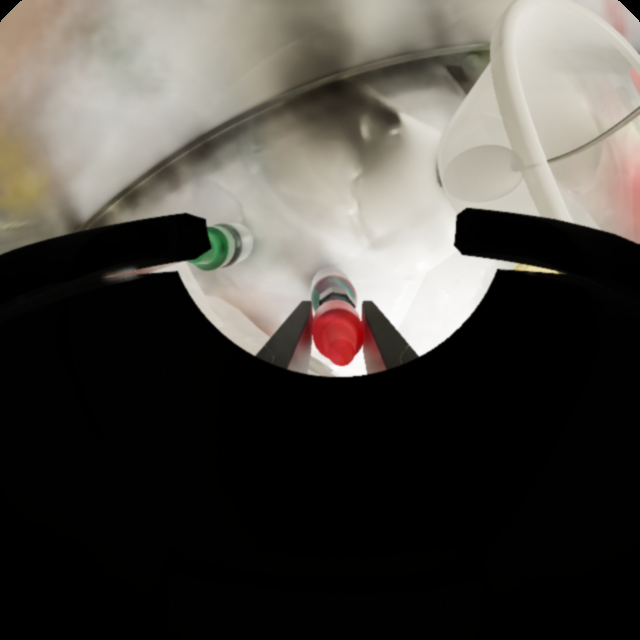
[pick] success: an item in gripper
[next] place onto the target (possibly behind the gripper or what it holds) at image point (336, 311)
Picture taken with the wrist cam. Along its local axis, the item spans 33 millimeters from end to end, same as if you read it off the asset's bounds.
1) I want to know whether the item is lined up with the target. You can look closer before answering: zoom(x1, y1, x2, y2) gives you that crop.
zoom(280, 260, 390, 370)
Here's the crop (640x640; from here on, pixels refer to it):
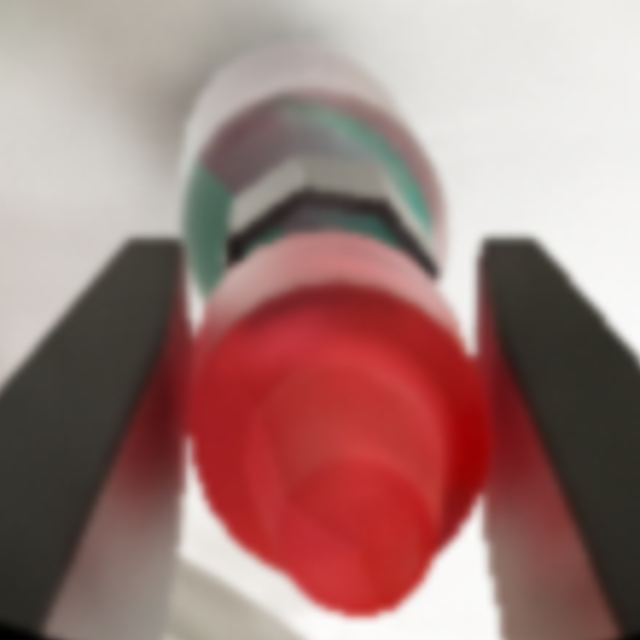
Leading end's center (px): (330, 371)
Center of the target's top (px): (326, 297)
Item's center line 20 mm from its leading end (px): (333, 464)
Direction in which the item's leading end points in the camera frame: [0.04, -0.28, 0.96]
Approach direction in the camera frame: [0.02, -0.29, 0.96]
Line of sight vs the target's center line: 16°
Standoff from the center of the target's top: 2 mm
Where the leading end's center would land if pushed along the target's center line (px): (329, 362)
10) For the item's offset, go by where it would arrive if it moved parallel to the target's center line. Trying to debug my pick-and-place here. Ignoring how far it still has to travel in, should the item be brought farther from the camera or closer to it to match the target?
Closer
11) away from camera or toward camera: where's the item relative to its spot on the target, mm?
away from camera, 5 mm
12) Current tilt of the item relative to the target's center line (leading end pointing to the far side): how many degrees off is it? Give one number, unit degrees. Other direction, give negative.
+1
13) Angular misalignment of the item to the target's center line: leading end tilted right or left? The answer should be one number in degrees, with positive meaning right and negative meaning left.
+1
